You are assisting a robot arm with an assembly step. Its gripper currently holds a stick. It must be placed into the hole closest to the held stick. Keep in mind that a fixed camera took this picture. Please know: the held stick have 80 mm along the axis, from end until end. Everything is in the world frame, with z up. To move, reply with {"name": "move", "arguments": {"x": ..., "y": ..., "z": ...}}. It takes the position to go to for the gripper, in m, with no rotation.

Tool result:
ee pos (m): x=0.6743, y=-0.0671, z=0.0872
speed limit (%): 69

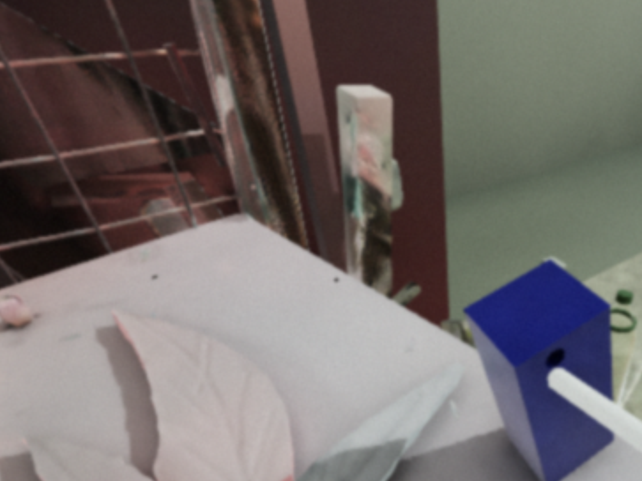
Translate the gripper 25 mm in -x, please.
{"name": "move", "arguments": {"x": 0.6493, "y": -0.0671, "z": 0.0872}}
